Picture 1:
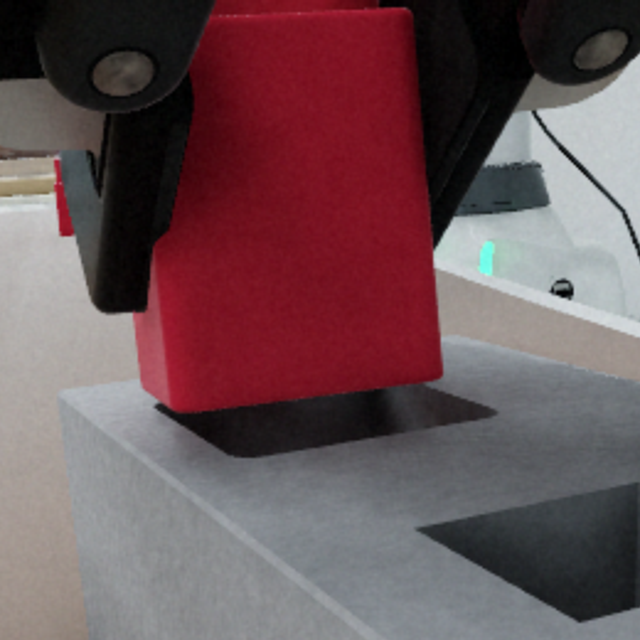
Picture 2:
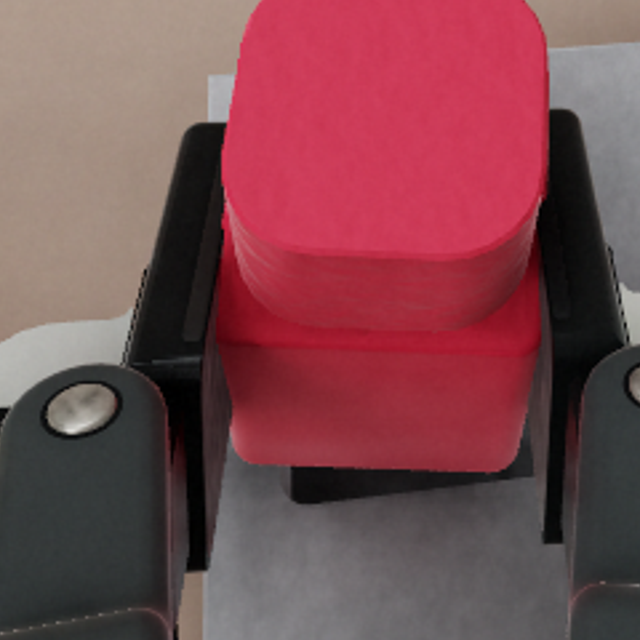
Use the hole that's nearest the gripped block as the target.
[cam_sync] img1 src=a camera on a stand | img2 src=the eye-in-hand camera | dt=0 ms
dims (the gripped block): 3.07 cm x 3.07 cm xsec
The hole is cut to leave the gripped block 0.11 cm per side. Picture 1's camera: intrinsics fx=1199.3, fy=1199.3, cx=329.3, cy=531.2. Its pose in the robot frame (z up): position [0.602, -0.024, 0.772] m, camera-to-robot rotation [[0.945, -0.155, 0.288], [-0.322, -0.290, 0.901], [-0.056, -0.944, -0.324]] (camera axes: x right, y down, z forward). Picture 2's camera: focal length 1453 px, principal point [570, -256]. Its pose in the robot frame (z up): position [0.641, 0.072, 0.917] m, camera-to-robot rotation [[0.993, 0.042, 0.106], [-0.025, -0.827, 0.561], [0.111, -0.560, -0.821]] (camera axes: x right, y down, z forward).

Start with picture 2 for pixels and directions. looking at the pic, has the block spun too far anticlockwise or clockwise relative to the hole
clockwise

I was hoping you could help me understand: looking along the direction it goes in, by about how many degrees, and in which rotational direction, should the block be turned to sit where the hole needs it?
8° counterclockwise

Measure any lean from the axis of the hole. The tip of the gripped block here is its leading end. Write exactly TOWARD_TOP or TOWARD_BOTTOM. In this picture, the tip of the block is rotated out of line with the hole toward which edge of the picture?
TOWARD_BOTTOM

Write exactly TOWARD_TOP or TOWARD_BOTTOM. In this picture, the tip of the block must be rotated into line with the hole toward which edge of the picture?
TOWARD_TOP

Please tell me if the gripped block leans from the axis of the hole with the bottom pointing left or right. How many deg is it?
0°

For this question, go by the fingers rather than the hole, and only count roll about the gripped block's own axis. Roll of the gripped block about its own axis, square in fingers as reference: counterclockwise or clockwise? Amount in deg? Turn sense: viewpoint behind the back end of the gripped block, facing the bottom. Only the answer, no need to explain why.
4° clockwise
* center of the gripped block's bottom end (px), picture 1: [283, 384]
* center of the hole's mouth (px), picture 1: [318, 408]
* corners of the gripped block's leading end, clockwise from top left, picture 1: [138, 389], [367, 361], [452, 379], [175, 415]
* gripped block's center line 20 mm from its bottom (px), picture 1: [265, 211]
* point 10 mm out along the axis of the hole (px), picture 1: [313, 325]
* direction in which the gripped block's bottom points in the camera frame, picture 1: [0.09, 0.97, 0.23]
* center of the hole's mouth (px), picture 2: [422, 331]
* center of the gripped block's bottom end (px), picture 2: [387, 323]
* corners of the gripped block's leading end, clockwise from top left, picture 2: [269, 186], [525, 198], [517, 475], [228, 464]
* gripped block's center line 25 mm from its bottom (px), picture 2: [388, 238]
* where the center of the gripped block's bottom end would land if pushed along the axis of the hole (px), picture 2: [386, 329]
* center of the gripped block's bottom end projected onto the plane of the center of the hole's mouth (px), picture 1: [285, 412]

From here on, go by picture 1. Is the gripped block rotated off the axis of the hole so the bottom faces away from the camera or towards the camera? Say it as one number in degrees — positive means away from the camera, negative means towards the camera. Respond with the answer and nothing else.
-5

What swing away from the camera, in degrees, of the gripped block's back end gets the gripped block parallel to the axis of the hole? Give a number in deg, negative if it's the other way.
-5

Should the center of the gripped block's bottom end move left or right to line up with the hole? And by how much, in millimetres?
3.9 mm right

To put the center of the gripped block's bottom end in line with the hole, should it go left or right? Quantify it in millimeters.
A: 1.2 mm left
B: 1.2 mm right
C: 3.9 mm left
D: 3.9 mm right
D
